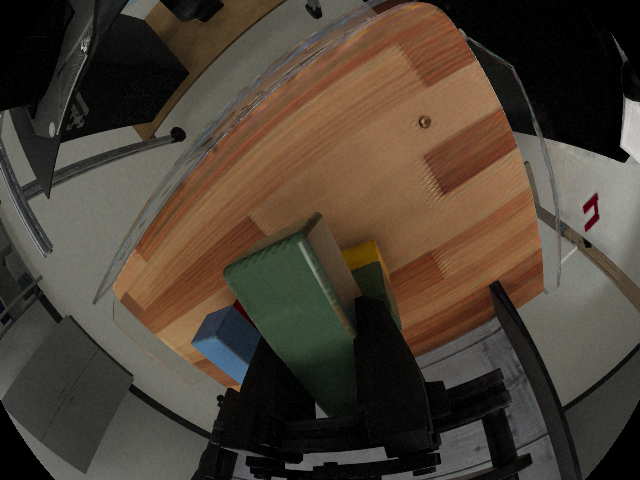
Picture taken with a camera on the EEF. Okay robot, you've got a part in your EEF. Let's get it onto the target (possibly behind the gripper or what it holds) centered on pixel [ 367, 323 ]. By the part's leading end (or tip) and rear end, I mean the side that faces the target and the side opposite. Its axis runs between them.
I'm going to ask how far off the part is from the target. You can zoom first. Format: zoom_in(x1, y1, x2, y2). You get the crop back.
zoom_in(160, 200, 420, 460)
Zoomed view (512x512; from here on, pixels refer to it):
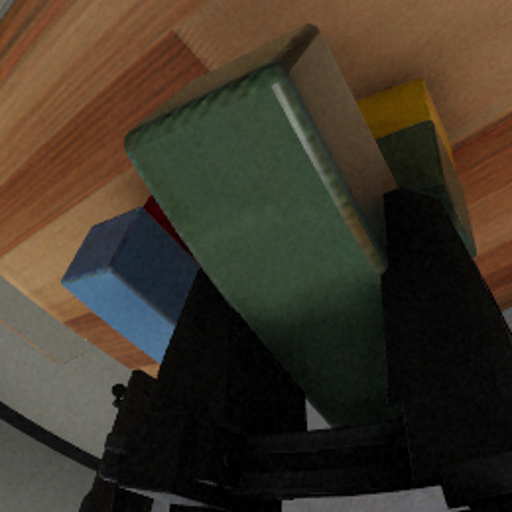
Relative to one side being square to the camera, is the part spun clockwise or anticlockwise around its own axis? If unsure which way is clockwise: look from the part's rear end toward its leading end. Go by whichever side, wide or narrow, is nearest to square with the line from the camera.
Anticlockwise
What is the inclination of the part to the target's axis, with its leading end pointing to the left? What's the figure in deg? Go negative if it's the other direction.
-3.9
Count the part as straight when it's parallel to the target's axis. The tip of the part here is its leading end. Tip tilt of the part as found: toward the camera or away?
As found, the tip is tilted 11.0° away from the camera.
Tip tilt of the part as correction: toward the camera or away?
As correction, the tip should be tilted 11.0° toward the camera.
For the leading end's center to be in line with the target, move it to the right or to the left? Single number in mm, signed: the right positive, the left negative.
14.5
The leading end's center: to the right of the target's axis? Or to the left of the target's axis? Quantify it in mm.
Left, 14.5 mm
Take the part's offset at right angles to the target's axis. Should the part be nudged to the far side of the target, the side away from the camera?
Yes
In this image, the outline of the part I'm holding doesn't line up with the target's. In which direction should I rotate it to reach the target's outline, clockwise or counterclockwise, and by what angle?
Counterclockwise, 2.8°.
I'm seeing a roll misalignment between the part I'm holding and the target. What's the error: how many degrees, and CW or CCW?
2.8° CW
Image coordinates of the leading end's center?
(346, 230)
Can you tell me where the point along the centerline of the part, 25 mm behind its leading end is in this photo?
(330, 309)
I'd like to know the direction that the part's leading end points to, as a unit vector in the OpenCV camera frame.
[0.17, -0.30, 0.94]
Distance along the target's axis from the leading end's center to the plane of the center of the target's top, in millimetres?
8.6 mm
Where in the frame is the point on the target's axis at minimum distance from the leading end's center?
(411, 269)
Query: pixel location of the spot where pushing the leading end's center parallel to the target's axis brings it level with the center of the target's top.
(348, 203)
